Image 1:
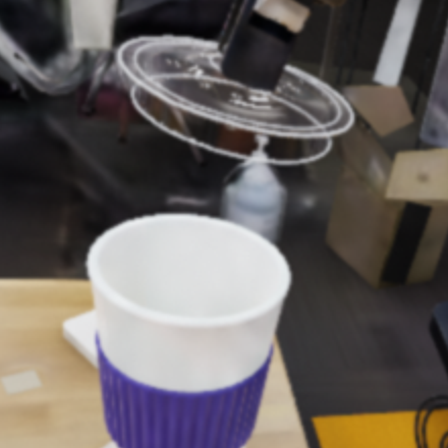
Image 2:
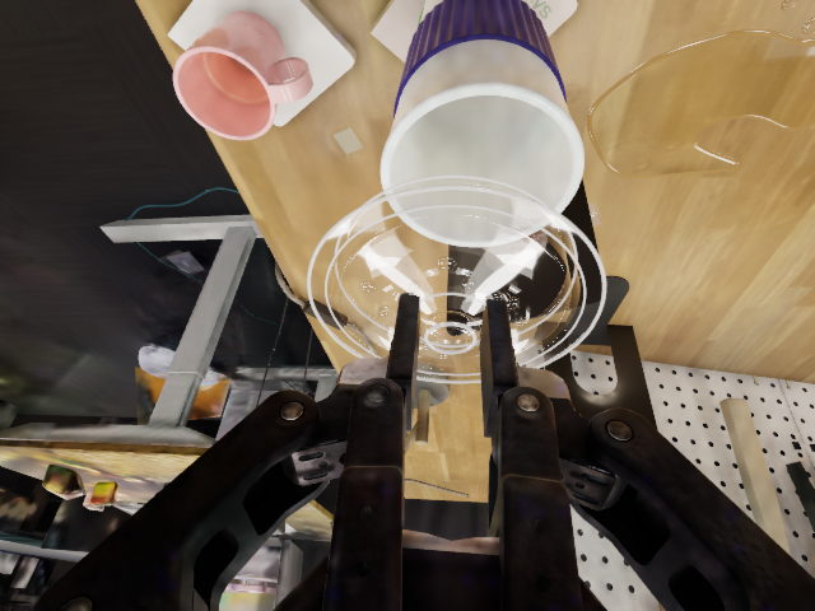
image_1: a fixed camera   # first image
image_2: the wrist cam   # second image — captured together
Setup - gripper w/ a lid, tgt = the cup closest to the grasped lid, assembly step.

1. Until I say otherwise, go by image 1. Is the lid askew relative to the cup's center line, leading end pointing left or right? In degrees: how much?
left, 5 deg

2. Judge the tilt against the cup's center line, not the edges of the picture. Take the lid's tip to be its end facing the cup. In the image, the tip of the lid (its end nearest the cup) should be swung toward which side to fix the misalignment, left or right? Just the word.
right

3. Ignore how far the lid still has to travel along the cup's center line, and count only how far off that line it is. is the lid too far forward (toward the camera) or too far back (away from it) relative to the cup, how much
too far back, 12 mm

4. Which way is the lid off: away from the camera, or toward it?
away

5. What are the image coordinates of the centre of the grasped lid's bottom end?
(235, 117)

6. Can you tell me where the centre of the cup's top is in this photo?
(193, 262)

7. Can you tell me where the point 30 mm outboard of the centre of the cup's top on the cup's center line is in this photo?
(197, 204)

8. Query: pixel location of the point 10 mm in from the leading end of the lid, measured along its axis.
(239, 93)

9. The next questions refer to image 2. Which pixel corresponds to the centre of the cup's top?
(479, 181)

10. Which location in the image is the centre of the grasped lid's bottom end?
(452, 275)

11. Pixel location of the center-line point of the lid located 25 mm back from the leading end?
(450, 333)

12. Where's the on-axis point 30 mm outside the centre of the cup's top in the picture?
(480, 229)

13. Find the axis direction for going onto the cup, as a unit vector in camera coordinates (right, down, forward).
[0.07, -0.82, 0.57]

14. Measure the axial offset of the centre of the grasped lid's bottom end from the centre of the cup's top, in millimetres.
66 mm

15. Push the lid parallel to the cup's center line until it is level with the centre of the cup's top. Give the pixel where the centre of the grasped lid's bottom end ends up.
(455, 155)

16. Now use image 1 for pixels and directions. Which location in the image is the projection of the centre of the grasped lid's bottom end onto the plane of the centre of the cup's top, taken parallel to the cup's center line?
(221, 251)

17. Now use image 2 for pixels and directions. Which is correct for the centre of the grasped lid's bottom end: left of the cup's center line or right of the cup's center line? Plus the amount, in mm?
left, 10 mm

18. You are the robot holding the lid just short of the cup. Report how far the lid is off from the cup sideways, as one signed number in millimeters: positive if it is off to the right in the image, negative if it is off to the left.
-10 mm
